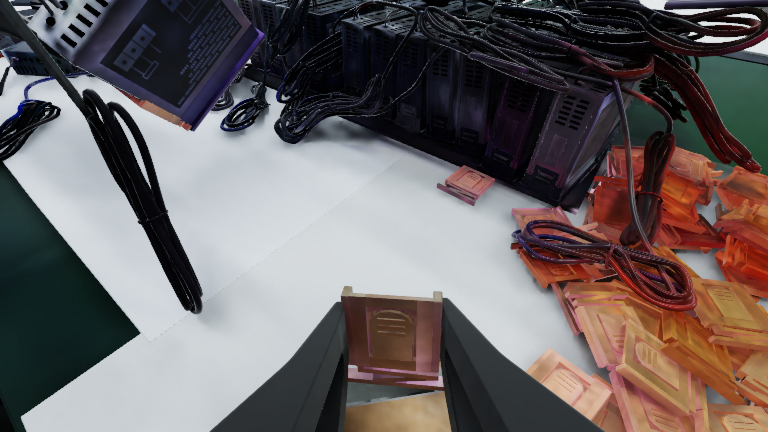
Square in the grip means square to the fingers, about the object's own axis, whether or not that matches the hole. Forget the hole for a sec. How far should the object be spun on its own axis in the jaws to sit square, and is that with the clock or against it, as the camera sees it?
8 degrees against the clock
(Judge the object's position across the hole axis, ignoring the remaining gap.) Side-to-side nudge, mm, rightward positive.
-2.9 mm
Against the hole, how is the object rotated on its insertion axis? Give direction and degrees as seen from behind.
Clockwise 16°
